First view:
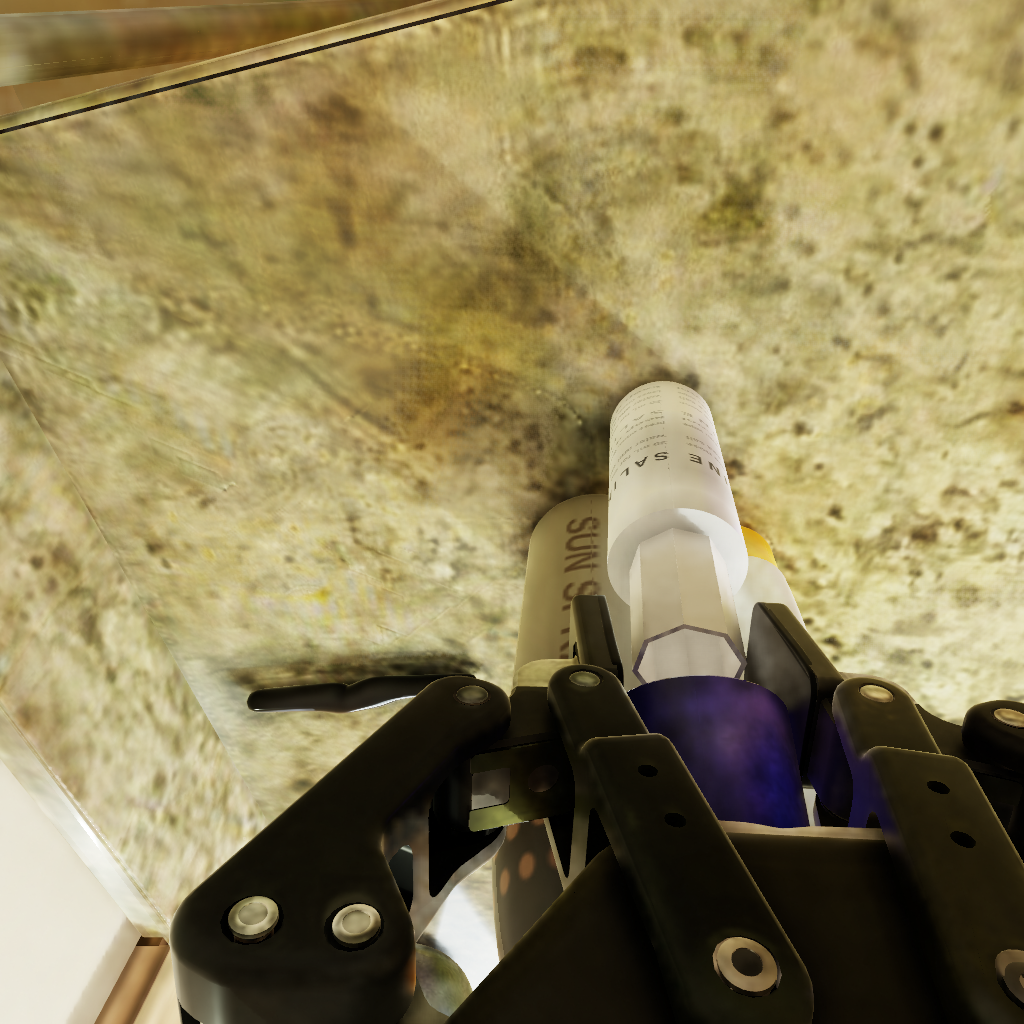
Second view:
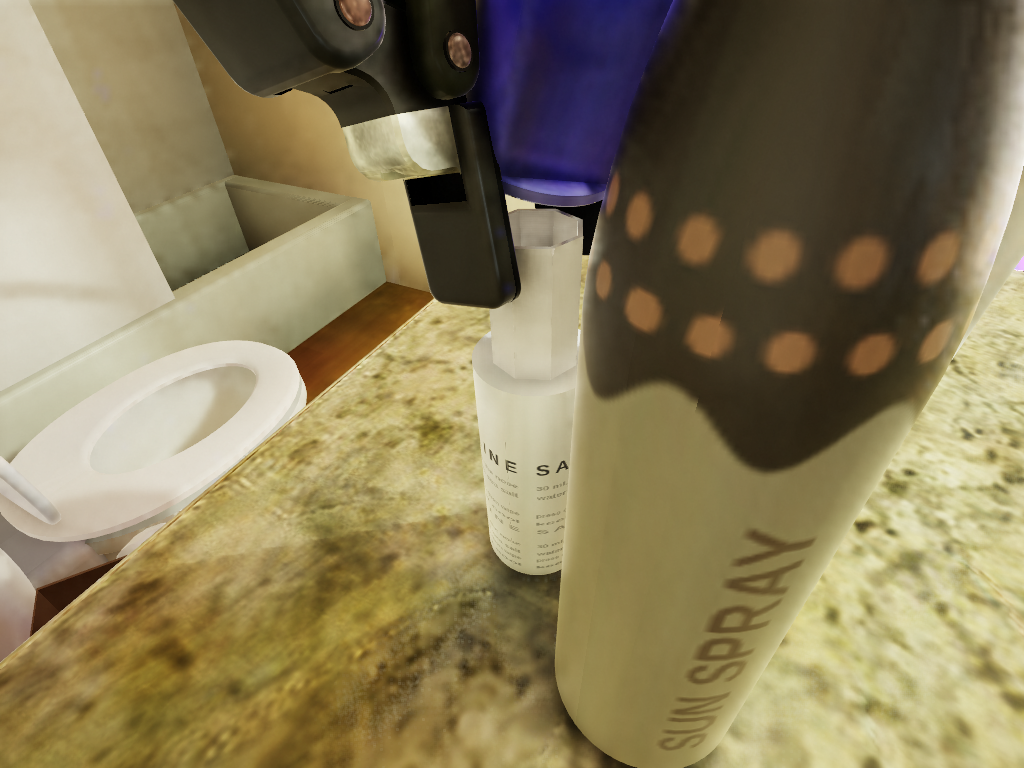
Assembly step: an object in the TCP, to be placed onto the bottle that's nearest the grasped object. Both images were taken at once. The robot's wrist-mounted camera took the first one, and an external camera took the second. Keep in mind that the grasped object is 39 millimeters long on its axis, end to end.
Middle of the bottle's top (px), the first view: (688, 667)
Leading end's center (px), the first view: (693, 720)
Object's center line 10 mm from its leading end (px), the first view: (699, 769)
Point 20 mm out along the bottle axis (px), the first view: (697, 741)
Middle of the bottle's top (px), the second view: (534, 227)
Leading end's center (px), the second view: (535, 163)
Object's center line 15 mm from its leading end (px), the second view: (553, 88)
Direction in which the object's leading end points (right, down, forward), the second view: [-0.21, 0.67, 0.71]
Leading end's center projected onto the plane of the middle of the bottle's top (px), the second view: (535, 228)
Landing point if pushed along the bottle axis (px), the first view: (687, 668)
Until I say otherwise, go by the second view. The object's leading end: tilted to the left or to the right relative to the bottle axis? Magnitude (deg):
14° left
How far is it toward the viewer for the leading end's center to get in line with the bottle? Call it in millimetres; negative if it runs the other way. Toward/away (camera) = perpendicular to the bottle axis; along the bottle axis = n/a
-0.3
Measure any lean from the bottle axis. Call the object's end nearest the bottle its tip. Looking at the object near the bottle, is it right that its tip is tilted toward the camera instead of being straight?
No
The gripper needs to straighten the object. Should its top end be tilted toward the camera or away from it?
away
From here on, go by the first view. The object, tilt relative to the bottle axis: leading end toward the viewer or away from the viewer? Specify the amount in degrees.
15° toward
